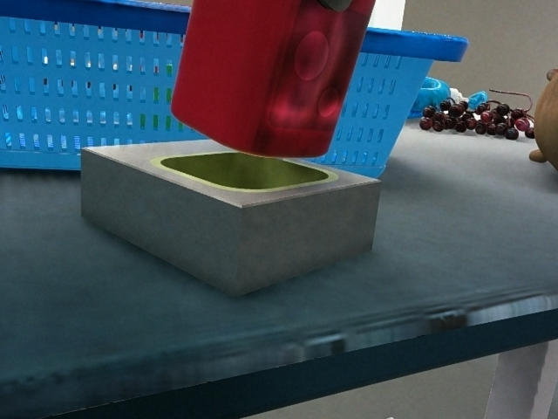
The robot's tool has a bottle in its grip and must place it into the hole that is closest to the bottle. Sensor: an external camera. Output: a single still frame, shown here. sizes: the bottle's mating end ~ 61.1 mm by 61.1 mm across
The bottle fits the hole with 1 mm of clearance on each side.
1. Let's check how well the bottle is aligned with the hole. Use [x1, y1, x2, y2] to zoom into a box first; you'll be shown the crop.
[130, 0, 400, 270]
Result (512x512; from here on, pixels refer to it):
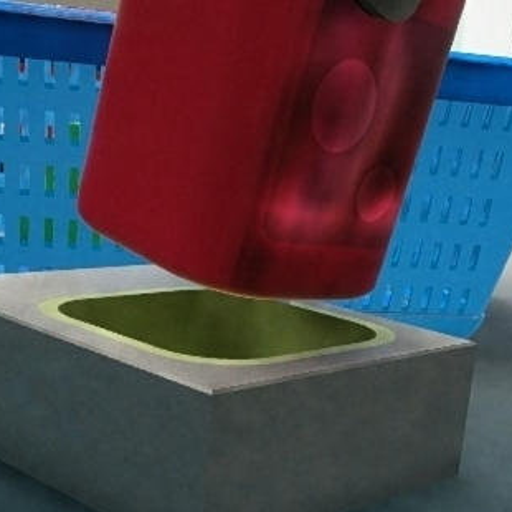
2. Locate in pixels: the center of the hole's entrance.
(218, 319)
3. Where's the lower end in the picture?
(224, 260)
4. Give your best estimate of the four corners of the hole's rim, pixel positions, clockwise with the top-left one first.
(30, 303), (223, 286), (403, 335), (212, 366)
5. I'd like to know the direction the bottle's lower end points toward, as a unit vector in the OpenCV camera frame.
[-0.27, 0.91, 0.32]
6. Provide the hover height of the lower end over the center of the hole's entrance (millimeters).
13
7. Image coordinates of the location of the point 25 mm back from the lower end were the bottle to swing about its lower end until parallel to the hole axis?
(232, 153)
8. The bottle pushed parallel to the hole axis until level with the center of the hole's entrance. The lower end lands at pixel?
(220, 315)
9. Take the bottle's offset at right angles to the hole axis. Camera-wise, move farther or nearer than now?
Nearer
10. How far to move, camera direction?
5 mm toward the camera.
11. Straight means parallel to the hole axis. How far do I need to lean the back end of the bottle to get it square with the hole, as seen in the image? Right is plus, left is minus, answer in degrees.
-10.2°
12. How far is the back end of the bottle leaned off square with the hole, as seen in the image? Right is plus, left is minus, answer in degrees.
10.2°
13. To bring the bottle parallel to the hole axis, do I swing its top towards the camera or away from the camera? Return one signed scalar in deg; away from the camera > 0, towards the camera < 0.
3.5
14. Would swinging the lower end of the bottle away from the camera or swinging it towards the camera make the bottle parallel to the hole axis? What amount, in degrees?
3.5 deg towards
